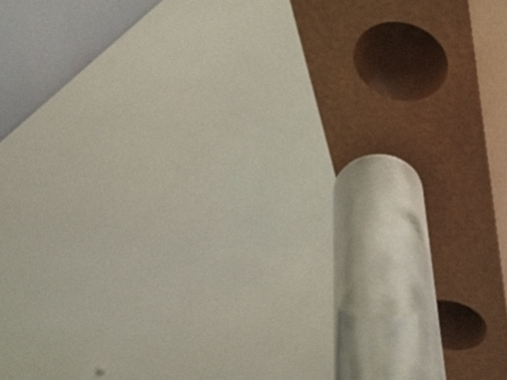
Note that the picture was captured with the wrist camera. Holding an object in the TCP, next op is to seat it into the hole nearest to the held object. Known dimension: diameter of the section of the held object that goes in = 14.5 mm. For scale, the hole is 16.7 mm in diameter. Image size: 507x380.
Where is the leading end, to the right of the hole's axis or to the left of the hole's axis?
right
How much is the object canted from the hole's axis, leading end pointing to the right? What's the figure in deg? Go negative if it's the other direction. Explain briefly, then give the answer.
Leading end at (377, 183)
30 mm back along its center line: (384, 315)
If it were straight, that would be at (331, 325)
The difference has a component of 47.3 px to the right
At about 7.15 px/mm, that's 47.3 / 7.15 = 6.6 mm
Its tail end leans asin(6.6 / 30) = 13° that way, so its leading end points to the left
Final answer: -13
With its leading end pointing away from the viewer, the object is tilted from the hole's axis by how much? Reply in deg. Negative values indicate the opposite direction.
9
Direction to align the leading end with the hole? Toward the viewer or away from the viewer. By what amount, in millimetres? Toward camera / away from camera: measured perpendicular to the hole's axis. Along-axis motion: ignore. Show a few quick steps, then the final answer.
Leading end at (377, 183), hole at (400, 62)
Gap along the axis ≈ 21.1 mm
Pushed straight in, it lands at (402, 104)
Its miss has a component of 38.8 px away from the viewer
Scale that way ≈ 4.46 px/mm
Offset = 38.8 / 4.46 = 8.7 mm
Final answer: toward, 8.7 mm
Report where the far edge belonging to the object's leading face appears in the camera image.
(367, 215)
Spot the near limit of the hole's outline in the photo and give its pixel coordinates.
(412, 24)
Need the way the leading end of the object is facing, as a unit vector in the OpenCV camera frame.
[-0.04, -0.60, 0.80]
